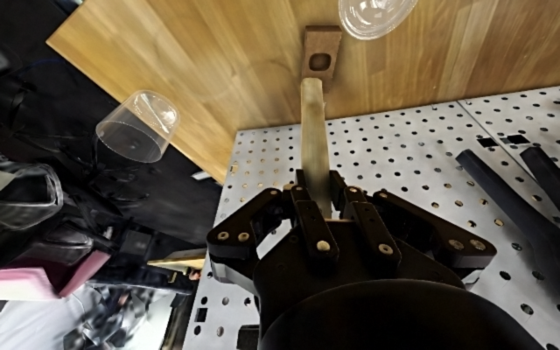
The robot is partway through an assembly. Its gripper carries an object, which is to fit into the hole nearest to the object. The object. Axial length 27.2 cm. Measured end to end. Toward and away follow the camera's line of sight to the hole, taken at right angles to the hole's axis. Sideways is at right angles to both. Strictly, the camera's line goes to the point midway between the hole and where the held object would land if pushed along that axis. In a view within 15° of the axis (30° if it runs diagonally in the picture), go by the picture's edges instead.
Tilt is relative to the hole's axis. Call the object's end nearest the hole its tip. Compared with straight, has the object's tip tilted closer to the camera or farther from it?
Closer to the camera.

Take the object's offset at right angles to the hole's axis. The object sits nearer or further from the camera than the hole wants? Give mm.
Further, 9 mm.

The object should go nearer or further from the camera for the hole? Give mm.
Nearer, 9 mm.

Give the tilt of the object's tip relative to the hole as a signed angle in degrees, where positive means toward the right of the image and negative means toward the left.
+5°

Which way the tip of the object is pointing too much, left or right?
It points too much to the right.

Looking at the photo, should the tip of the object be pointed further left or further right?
It should be pointed further left.

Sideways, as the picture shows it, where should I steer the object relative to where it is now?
Further right

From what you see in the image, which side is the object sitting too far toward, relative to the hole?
The left
